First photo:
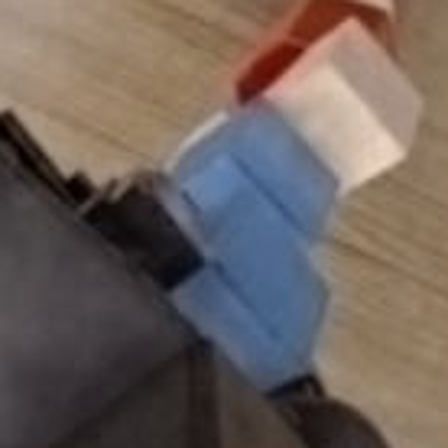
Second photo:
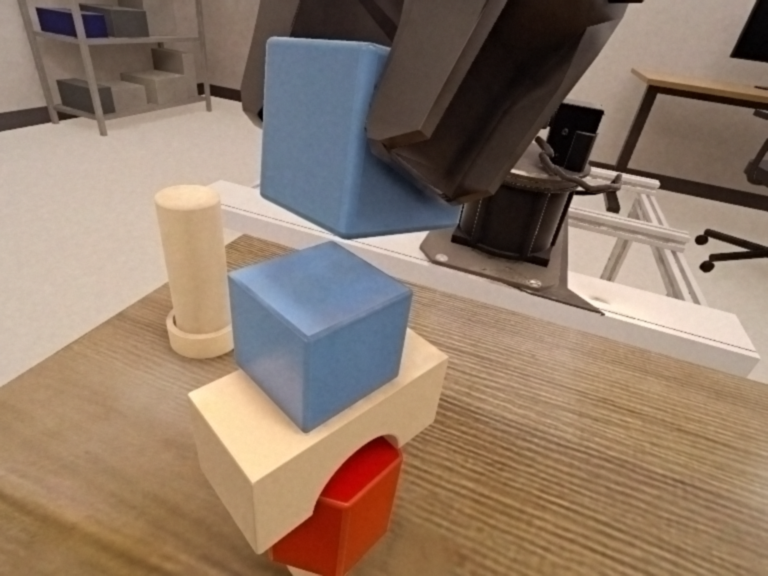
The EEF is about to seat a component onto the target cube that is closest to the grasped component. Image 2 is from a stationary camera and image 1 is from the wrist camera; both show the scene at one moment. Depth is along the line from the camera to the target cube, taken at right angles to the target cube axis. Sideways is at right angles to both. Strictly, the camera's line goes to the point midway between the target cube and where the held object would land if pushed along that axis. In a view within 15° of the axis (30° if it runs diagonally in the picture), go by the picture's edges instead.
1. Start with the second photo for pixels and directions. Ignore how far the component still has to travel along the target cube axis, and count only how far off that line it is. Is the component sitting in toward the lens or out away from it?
out
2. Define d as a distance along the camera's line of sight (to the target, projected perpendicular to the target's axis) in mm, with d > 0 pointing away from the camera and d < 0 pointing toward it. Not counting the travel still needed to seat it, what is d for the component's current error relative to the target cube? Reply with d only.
1.3
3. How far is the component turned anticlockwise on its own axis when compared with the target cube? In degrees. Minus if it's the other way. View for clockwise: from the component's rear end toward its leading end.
-3
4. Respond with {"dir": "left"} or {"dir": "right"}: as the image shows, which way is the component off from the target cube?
{"dir": "right"}
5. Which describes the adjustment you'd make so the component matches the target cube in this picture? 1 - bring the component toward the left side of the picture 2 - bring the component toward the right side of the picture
1
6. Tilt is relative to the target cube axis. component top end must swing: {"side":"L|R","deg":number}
{"side":"L","deg":3}
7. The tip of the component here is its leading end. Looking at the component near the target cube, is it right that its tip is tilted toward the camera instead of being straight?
Yes
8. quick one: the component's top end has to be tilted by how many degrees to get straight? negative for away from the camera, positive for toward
+9°
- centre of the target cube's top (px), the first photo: x=225, y=228
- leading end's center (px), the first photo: x=233, y=272
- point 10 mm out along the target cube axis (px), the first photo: x=211, y=255
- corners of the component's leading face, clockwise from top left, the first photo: x=136, y=252, x=248, y=178, x=336, y=292, x=220, y=355
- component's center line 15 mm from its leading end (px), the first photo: x=213, y=310
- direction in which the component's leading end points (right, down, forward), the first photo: [0.26, -0.43, 0.86]
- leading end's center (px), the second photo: x=359, y=213
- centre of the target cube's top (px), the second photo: x=321, y=280
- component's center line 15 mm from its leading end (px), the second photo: x=370, y=137
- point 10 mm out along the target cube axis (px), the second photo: x=323, y=240
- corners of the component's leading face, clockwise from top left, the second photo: x=256, y=197, x=369, y=194, x=460, y=229, x=344, y=243
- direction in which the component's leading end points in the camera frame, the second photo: [-0.16, 0.91, 0.39]
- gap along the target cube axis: 16.1 mm
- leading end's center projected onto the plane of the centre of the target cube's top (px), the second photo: x=353, y=279
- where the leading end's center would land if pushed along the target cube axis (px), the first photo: x=256, y=228
